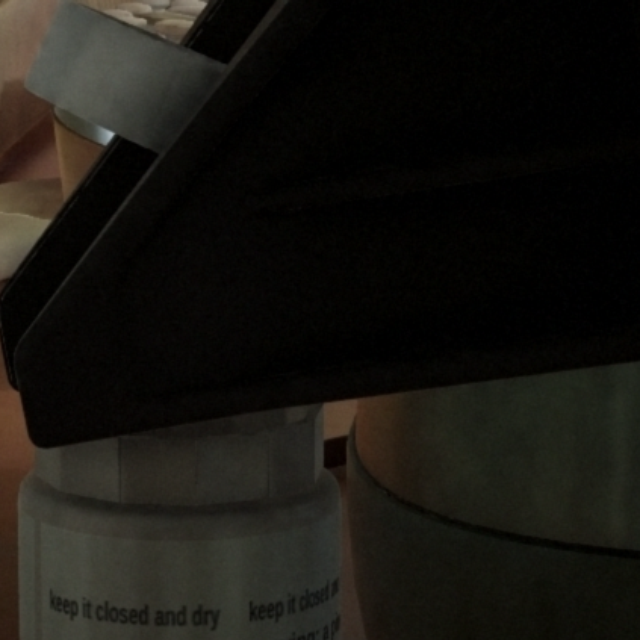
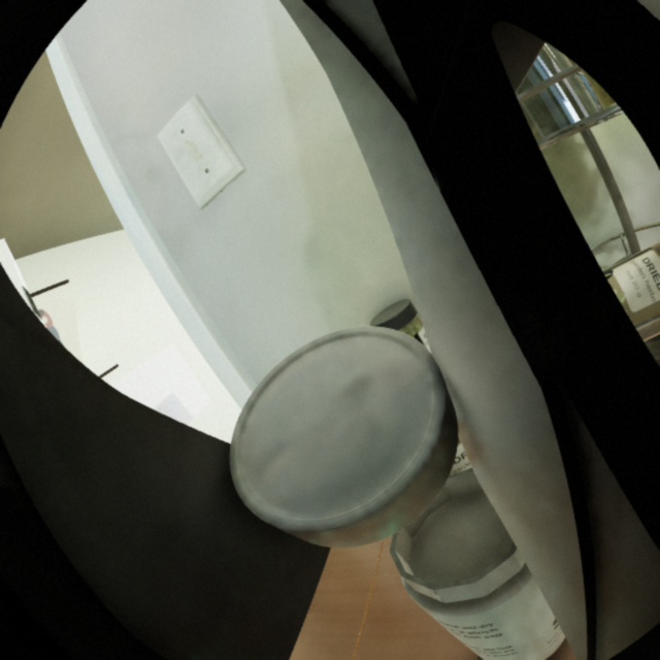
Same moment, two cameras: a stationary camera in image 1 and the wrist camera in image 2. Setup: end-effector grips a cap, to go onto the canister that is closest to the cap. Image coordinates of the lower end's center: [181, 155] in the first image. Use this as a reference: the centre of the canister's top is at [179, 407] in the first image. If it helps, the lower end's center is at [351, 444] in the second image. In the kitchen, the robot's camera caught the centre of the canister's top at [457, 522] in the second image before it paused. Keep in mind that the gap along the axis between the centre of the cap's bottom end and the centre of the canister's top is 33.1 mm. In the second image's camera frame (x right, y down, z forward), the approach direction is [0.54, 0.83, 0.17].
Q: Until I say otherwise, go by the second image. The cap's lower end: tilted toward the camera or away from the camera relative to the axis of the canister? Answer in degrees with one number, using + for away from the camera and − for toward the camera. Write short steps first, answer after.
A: If it were straight, the cap would be seen about 62° from end-on
It's seen about 38° from end-on
Its rear end leans 62 - 38 = 24° toward the camera, so its lower end points away from the camera
Answer: 24
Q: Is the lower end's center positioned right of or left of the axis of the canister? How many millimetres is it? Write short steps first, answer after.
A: Lower end at [351, 444], canister at [457, 522]
Gap along the axis ≈ 33.1 mm
Pushed straight on, it lands at [421, 536]
Its miss has a component of 37.0 px left
Scale that way ≈ 4.22 px/mm
Offset = 37.0 / 4.22 = 8.8 mm
Answer: 8.8 mm left
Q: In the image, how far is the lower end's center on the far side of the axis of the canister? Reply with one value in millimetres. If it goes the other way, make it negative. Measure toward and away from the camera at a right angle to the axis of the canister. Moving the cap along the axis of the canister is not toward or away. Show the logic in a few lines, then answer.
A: The second image: lower end at [351, 444], canister at [457, 522]
The first image: lower end at [181, 155], canister at [179, 407]
Let g be the gap along the axis, d the offset away from the second image's camera, and s the offset to the right in the second image
s ≈ -8.8 mm
In the second image it looks 23.5 mm out along the axis: 0.66 g + 0.75 d + 0.06 s = 23.5
In the first image it looks 30.2 mm out along the axis: 0.97 g - 0.08 d + 0.21 s = 30.2
Solving: g = 33.3 mm, d = 2.8 mm
Answer: 2.8
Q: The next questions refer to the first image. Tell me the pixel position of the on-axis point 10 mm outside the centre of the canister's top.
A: [179, 328]
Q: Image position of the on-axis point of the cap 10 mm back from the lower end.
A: [214, 79]
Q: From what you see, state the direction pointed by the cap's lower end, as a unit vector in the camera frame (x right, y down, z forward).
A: [-0.40, 0.91, 0.07]
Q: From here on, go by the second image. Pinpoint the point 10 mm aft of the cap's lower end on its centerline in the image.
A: [328, 418]
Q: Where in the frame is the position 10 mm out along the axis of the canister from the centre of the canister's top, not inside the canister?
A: [441, 498]
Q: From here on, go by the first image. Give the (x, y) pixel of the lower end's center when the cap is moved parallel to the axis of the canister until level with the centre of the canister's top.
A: [181, 424]
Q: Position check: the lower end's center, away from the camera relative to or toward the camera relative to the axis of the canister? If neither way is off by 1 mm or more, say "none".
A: Toward
